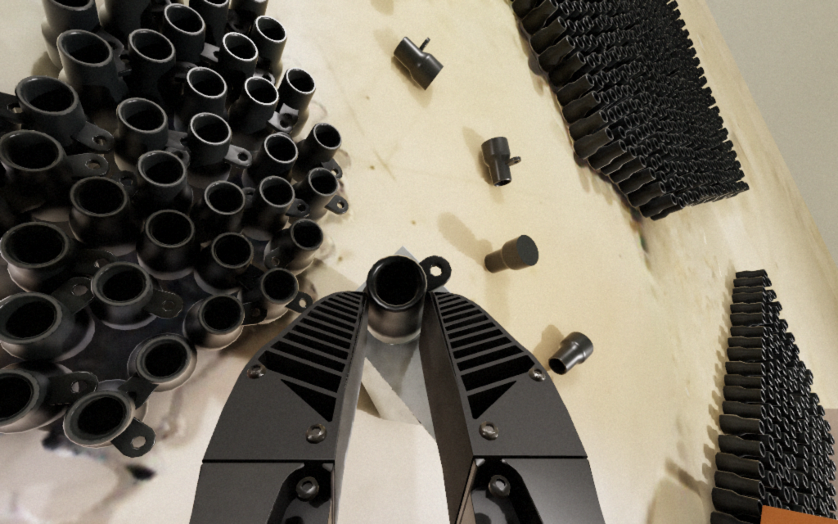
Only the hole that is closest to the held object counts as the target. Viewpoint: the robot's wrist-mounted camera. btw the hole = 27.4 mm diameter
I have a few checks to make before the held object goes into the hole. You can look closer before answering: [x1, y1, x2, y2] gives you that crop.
[270, 190, 450, 370]
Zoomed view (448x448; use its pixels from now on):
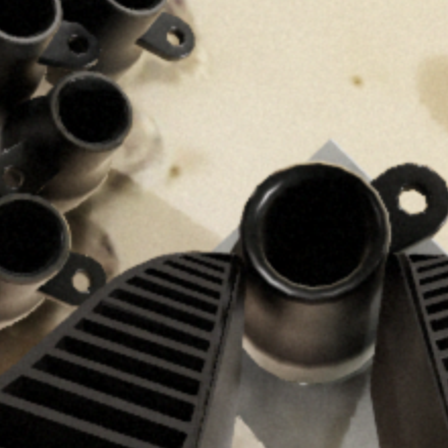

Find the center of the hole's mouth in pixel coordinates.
[318, 302]

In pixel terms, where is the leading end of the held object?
[311, 302]

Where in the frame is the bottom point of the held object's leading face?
[310, 384]

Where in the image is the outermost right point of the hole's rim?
[400, 300]

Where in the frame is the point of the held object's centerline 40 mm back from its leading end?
[315, 232]

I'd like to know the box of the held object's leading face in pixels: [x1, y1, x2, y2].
[231, 225, 391, 383]

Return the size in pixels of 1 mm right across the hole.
5.8

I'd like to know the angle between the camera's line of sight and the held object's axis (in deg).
12°

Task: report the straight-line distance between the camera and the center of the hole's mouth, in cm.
15.3 cm

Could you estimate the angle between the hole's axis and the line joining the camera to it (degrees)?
16°

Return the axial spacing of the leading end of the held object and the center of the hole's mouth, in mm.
4.1 mm

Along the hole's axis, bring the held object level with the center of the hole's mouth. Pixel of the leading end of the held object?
[317, 306]

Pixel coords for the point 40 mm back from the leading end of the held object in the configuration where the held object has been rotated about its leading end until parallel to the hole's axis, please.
[235, 251]

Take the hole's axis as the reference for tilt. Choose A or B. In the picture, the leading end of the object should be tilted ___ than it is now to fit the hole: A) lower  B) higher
B

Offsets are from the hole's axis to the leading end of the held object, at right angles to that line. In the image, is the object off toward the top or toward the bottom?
Bottom

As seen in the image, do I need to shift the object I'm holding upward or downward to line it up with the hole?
upward
